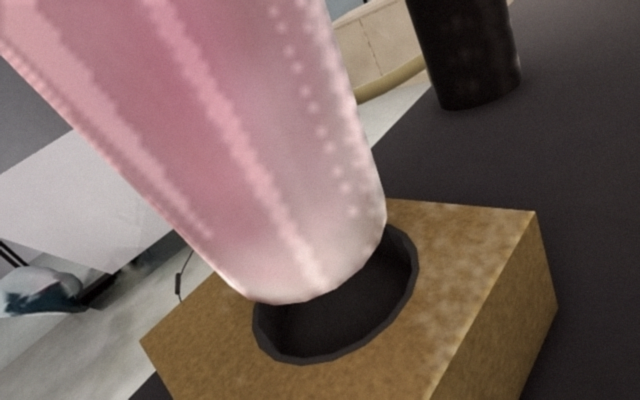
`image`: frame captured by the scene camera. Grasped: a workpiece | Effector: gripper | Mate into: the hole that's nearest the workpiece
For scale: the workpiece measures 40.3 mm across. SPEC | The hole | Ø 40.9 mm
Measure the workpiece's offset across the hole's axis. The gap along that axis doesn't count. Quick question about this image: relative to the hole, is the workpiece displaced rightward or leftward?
It's displaced rightward.

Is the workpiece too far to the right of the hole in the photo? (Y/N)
Y

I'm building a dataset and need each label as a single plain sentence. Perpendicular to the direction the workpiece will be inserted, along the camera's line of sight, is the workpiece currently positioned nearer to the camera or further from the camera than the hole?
It is positioned further from the camera.

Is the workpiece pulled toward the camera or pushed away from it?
pushed

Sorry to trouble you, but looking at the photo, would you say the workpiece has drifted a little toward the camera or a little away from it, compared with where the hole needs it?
away

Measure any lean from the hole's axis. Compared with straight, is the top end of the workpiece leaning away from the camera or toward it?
Toward
